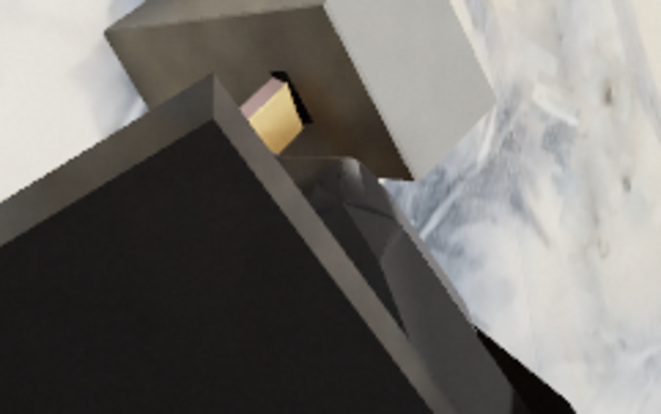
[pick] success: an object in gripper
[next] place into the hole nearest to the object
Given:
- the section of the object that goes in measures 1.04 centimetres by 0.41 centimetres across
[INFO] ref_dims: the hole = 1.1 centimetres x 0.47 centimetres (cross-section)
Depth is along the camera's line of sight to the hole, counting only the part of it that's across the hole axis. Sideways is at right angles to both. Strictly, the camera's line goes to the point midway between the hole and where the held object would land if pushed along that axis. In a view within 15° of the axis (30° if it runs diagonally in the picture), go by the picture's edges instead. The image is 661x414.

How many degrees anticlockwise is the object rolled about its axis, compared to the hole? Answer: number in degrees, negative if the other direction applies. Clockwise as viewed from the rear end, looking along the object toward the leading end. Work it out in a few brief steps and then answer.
Across its leading end, its midline runs from x=280, y=80 to x=301, y=122
Matched to the hole, that would run from x=274, y=79 to x=306, y=124
So it's rolled about 17° clockwise
Final answer: -17

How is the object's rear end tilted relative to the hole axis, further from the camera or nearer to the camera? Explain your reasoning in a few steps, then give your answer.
If it were straight, the object would be seen about 60° from end-on
It's seen about 68° from end-on
Its rear end leans 68 - 60 = 8° further from the camera, so its leading end points nearer to the camera
Final answer: further

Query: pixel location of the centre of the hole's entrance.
x=292, y=98

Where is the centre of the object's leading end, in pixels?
x=290, y=102

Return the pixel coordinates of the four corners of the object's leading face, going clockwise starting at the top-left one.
x=272, y=77, x=288, y=83, x=308, y=126, x=293, y=119

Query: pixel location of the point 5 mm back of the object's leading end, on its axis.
x=271, y=121

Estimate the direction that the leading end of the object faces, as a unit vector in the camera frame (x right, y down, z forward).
[0.67, -0.63, 0.40]

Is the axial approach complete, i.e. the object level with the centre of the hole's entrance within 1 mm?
yes

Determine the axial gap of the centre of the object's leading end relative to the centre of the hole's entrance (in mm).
0.8

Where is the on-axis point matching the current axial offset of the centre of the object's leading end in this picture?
x=289, y=100
